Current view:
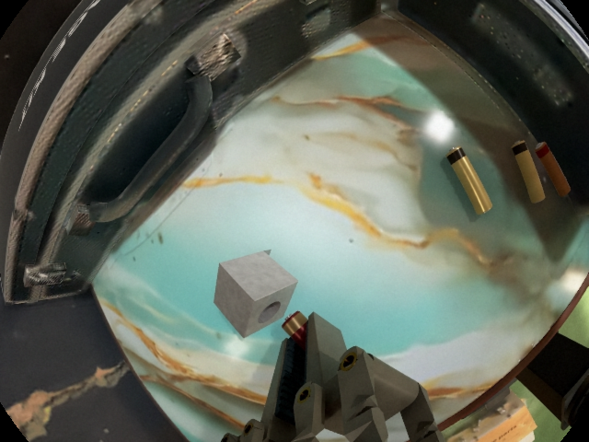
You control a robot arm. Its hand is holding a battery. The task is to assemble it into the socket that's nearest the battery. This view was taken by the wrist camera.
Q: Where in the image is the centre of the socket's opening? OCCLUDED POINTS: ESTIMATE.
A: (269, 312)
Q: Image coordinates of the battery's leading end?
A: (287, 316)
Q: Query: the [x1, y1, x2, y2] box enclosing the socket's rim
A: [257, 301, 280, 323]
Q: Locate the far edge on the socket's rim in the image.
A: (273, 316)
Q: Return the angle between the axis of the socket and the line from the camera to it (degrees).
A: 68
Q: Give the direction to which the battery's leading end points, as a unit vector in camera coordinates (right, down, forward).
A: [-0.69, -0.63, 0.35]
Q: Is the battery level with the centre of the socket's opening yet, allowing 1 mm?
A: no
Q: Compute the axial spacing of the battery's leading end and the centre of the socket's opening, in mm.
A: 10
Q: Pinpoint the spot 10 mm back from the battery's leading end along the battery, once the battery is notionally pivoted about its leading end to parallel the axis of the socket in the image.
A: (300, 327)
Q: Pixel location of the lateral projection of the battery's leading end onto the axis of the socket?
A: (280, 323)
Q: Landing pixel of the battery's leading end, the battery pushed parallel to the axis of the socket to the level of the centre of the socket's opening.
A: (276, 305)
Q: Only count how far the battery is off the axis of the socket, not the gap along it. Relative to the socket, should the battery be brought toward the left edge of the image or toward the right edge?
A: It should be brought toward the left edge.
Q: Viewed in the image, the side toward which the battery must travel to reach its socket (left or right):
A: Left
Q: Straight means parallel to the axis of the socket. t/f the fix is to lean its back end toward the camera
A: true
